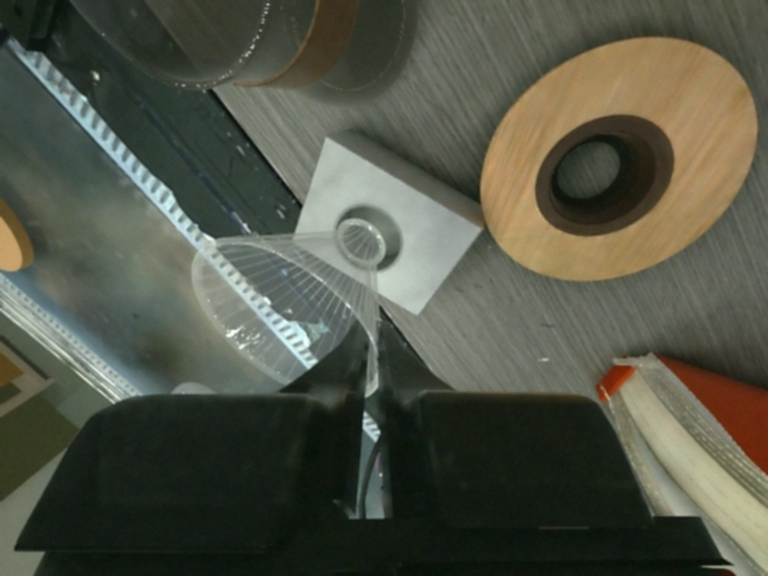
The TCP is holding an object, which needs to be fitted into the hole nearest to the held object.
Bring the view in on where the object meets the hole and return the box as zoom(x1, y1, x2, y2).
zoom(250, 180, 480, 410)
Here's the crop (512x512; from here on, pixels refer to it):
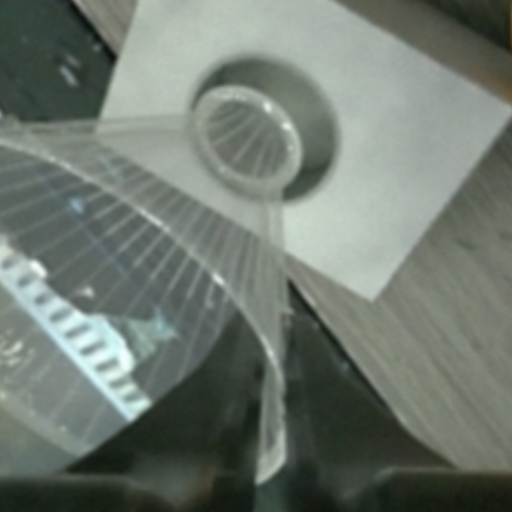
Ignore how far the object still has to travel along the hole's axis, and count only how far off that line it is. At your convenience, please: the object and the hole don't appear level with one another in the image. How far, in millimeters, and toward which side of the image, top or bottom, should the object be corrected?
Toward the bottom, 3 mm
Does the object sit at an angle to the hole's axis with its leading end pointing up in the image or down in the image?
Up
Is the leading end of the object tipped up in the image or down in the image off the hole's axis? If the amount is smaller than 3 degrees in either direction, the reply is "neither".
Up
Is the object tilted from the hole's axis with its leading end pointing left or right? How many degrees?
6 degrees right
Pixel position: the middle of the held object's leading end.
(247, 139)
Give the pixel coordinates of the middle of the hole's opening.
(260, 134)
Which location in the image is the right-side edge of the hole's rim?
(335, 143)
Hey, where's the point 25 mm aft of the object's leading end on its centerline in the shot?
(205, 188)
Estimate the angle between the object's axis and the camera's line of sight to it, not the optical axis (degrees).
42
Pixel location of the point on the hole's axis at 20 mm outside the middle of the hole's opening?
(236, 162)
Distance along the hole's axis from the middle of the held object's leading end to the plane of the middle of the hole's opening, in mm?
12 mm
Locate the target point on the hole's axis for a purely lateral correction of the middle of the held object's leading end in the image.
(247, 150)
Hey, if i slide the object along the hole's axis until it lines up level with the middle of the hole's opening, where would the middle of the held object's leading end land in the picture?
(261, 123)
